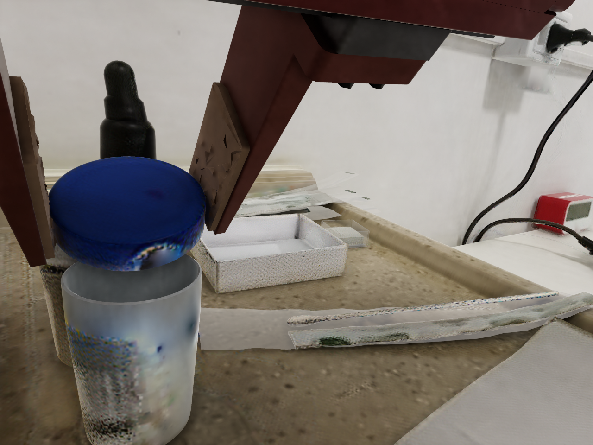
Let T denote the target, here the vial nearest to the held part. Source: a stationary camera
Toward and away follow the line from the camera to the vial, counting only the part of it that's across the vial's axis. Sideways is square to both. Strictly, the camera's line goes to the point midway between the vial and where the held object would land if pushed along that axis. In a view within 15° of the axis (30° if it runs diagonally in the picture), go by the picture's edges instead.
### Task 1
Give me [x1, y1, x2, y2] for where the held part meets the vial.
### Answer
[30, 100, 260, 330]
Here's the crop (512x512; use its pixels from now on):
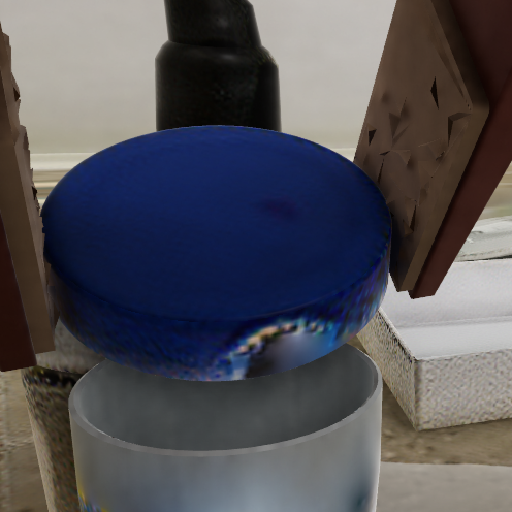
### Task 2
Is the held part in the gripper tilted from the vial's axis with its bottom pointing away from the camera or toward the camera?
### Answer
away
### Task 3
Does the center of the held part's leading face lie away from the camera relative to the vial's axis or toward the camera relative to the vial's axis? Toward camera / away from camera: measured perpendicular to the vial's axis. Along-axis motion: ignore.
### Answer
away
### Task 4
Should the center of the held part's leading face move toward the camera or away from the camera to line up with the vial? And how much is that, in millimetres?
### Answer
toward, 7.5 mm
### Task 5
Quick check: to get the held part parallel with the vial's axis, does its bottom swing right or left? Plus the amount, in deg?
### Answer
left, 0.5°
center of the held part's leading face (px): (229, 268)
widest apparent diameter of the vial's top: 315 px
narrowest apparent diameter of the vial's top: 124 px
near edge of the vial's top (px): (237, 452)
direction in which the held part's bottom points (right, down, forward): [-0.21, 0.76, 0.62]
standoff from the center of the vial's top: 12.4 mm
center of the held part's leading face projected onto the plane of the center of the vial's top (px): (232, 356)
